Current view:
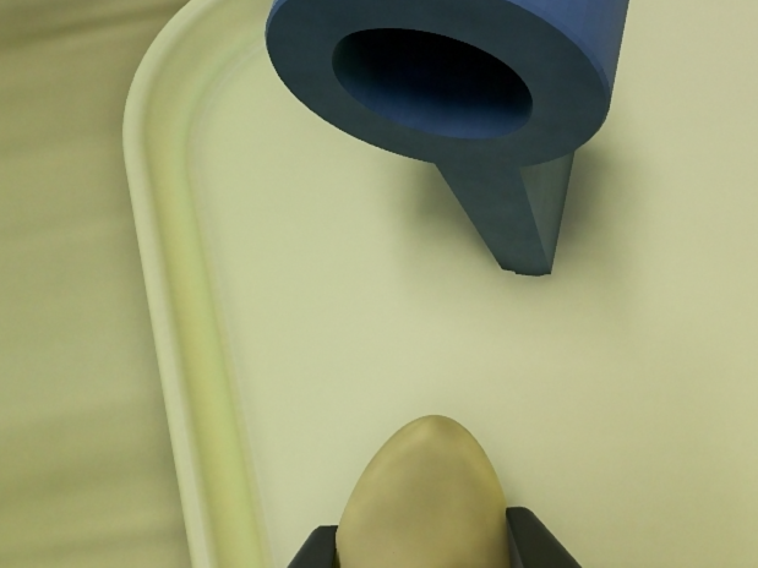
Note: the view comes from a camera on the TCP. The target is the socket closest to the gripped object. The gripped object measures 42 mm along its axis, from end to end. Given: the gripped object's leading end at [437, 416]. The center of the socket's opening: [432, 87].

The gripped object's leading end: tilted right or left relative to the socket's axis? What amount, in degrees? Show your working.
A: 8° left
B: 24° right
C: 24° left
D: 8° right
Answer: Leading end at [437, 416]
10 mm back along its center line: [431, 494]
If it were straight, that would be at [420, 493]
The difference has a component of 10.9 px right
At about 8.03 px/mm, that's 10.9 / 8.03 = 1.4 mm
Its back end leans asin(1.4 / 10) = 8° that way, so its leading end points left
=> A
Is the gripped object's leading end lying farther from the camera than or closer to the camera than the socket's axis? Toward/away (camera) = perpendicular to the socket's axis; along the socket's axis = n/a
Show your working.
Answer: Leading end at [437, 416], socket at [432, 87]
Gap along the axis ≈ 34.4 mm
Pushed straight in, it lands at [491, 178]
Its miss has a component of 75.3 px farther from the camera
Scale that way ≈ 3.61 px/mm
Offset = 75.3 / 3.61 = 20.9 mm
=> Farther
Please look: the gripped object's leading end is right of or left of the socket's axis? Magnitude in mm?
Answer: 10.1 mm right
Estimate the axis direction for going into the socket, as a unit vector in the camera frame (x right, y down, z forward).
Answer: [0.24, -0.92, 0.31]
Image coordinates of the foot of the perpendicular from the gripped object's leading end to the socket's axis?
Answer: [361, 363]
